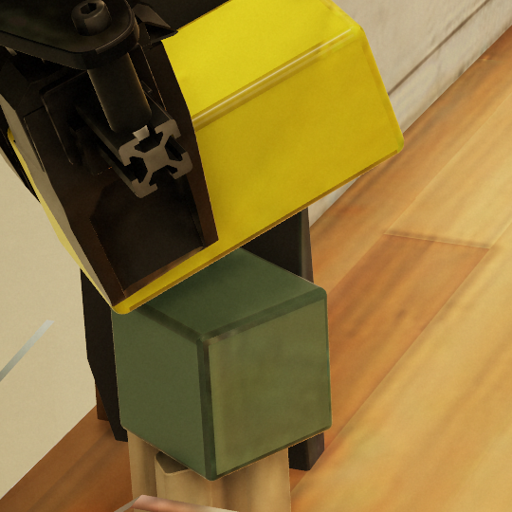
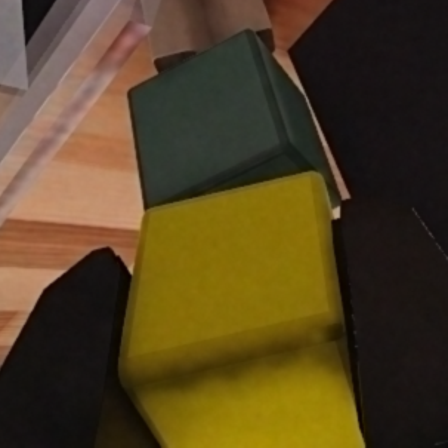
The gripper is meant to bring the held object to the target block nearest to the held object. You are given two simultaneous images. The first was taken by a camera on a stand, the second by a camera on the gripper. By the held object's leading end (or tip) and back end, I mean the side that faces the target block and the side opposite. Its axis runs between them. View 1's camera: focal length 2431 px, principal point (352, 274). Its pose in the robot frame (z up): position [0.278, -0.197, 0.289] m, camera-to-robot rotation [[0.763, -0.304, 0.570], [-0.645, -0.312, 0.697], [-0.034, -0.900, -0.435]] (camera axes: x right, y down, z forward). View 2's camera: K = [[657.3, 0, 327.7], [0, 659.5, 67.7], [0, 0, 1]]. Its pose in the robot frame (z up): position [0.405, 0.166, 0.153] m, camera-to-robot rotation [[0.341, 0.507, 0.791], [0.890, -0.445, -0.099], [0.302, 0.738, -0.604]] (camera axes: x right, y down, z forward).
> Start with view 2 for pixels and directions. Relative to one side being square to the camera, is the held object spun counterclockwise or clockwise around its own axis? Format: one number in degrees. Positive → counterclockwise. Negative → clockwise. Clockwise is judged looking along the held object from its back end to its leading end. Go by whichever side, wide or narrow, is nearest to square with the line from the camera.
+11
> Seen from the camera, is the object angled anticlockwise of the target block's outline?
No
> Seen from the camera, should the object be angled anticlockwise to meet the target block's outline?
Yes
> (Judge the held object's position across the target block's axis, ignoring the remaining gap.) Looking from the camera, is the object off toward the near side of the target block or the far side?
Far side
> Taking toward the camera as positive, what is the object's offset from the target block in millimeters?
-4 mm
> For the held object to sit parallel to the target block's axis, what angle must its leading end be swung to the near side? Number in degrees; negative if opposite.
+19
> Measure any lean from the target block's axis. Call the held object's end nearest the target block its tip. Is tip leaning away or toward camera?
away
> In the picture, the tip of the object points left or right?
right
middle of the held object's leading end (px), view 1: (234, 198)
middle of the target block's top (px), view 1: (217, 287)
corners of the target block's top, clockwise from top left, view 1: (105, 287), (232, 239), (330, 288), (200, 340)
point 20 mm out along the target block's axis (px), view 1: (211, 187)
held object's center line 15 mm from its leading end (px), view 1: (207, 136)
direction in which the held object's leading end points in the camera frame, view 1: [0.28, 0.72, 0.64]
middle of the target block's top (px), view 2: (252, 212)
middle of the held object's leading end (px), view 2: (275, 307)
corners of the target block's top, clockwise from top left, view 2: (141, 219), (290, 145), (346, 206), (221, 265)
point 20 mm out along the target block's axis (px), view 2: (279, 314)
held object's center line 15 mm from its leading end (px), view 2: (280, 386)
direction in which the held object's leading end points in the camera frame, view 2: [-0.12, -0.52, 0.84]
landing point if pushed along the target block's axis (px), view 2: (252, 222)
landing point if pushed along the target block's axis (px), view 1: (239, 284)
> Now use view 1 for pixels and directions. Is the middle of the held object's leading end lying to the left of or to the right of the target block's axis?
right
